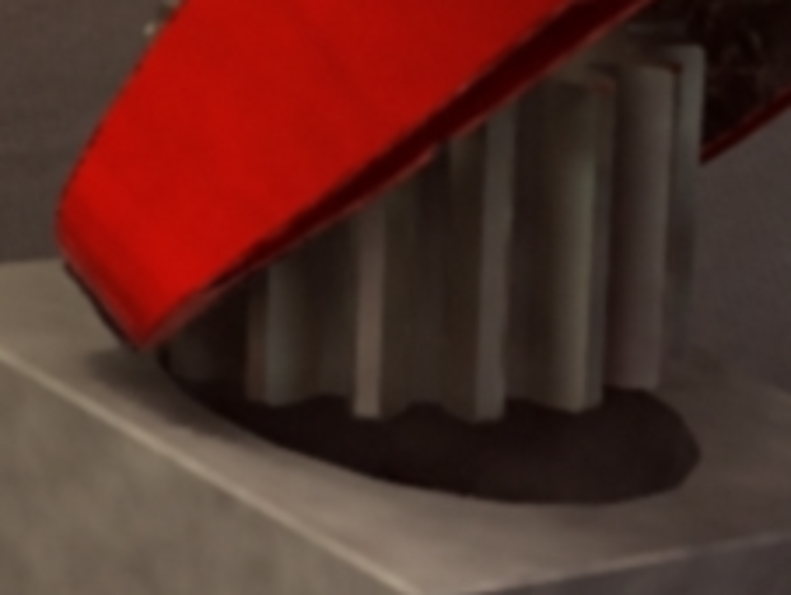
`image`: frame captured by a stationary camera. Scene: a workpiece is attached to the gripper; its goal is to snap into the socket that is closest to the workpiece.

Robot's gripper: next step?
Swing the workpiece's rear end 10° right, pivoting on its leading end. Shift the workpiece 1.9 mm right. Then push it straight in.
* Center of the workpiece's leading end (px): (415, 341)
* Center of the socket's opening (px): (428, 394)
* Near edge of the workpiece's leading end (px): (394, 423)
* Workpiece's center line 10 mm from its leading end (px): (420, 216)
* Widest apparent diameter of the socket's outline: 556 px
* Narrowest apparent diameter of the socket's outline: 178 px
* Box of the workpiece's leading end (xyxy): [140, 265, 684, 423]
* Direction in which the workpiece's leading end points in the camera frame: [-0.06, 0.96, 0.28]
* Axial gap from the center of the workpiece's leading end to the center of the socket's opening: 4.2 mm
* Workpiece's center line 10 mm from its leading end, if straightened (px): (443, 220)
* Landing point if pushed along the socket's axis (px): (404, 391)
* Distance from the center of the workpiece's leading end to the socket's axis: 2.0 mm
